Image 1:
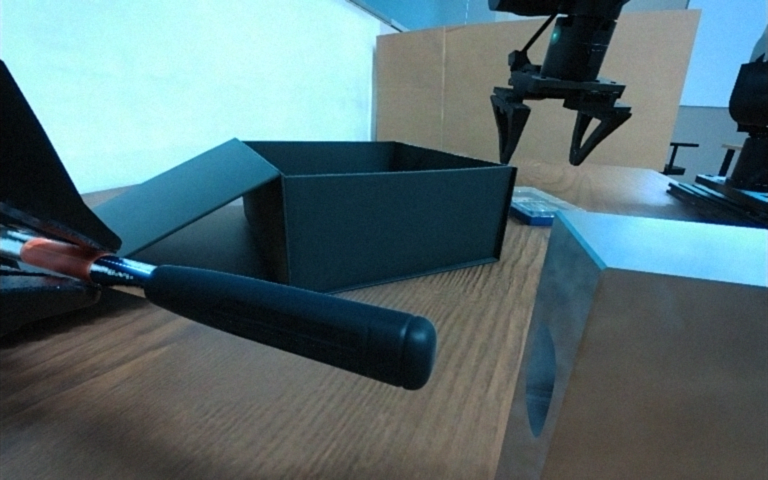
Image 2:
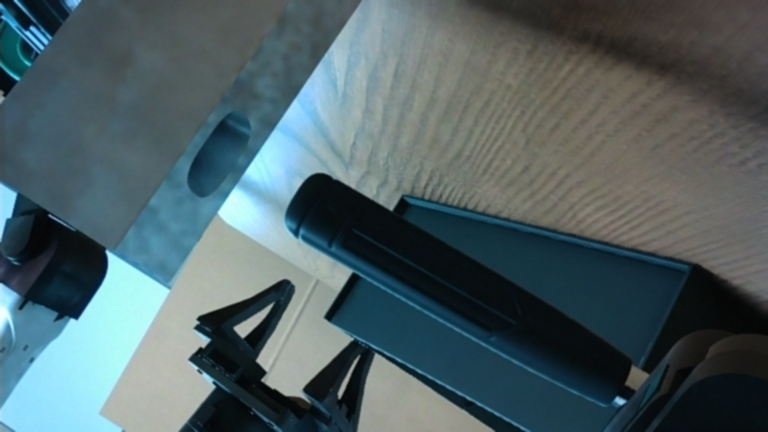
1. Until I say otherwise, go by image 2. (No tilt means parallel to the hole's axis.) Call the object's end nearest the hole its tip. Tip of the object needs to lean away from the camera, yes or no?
Yes

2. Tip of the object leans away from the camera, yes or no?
No
